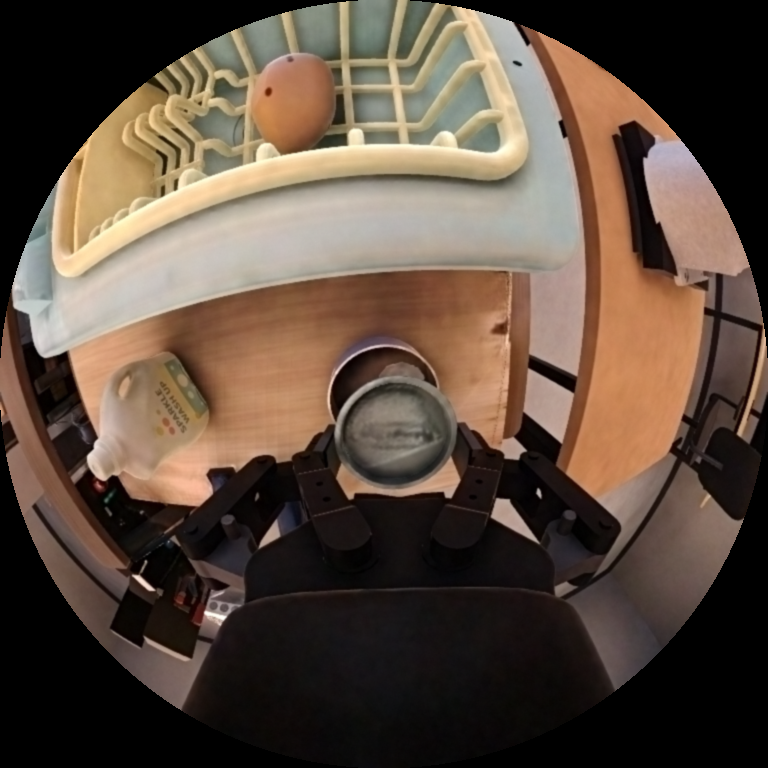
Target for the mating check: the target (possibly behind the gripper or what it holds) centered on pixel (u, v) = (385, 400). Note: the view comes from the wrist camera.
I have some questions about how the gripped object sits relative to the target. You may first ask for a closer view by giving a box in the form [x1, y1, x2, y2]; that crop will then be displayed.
[300, 310, 540, 550]
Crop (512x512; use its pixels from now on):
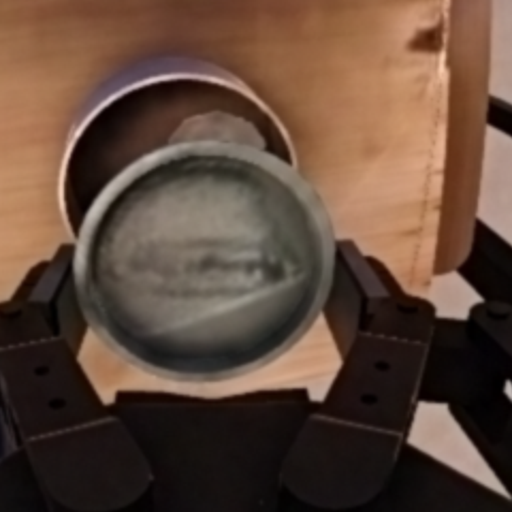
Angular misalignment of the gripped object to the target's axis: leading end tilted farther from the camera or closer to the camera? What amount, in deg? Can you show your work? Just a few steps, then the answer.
If it were straight, the gripped object would be seen about 32° from end-on
It's seen about 24° from end-on
Its back end leans 32 - 24 = 8° closer to the camera, so its leading end points farther from the camera
=> Farther, 8°
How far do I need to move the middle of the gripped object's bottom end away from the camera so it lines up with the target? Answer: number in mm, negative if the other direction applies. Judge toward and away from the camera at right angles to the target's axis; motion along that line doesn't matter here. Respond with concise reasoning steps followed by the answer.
Leading end at (204, 260), target at (181, 194)
Gap along the axis ≈ 6.3 mm
Pushed straight in, it lands at (200, 248)
Its miss has a component of 57.8 px farther from the camera
Scale that way ≈ 3.39 px/mm
Offset = 57.8 / 3.39 = 17.1 mm
=> -17.1
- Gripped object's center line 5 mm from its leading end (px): (206, 268)
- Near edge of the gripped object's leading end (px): (173, 157)
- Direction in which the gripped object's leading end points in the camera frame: [-0.08, -0.22, 0.97]
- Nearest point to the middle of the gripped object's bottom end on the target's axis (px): (184, 204)
